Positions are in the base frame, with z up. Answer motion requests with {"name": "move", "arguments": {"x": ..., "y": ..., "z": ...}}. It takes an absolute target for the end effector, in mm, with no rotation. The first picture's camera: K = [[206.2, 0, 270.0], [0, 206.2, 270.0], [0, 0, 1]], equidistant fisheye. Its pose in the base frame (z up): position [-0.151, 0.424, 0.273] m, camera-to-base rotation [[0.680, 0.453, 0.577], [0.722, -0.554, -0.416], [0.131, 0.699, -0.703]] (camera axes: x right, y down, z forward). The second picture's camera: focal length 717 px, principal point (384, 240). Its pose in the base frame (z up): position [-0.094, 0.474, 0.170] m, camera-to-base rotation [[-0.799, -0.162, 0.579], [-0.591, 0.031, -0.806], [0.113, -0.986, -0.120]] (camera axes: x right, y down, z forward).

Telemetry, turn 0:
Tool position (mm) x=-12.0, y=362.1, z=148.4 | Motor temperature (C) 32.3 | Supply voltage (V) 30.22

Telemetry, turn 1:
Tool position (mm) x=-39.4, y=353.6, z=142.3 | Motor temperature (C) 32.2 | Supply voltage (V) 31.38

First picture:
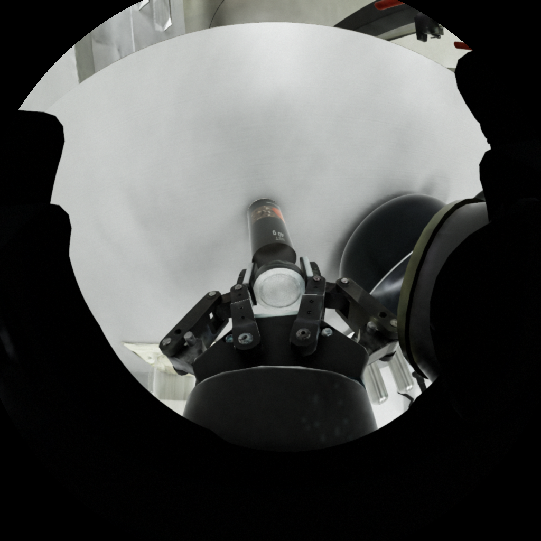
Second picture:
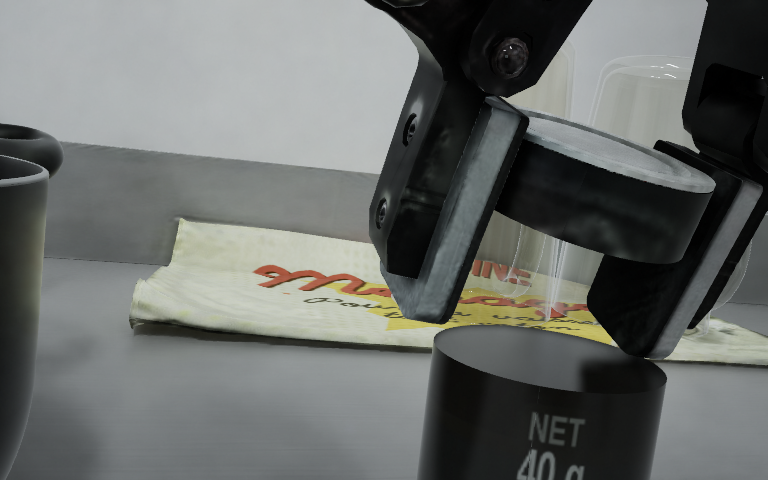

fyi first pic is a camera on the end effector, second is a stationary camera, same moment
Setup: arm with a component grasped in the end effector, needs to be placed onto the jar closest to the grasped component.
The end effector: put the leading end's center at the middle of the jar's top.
{"name": "move", "arguments": {"x": -39.6, "y": 353.6, "z": 116.6}}

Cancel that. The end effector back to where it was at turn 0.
{"name": "move", "arguments": {"x": -12.0, "y": 362.1, "z": 148.4}}
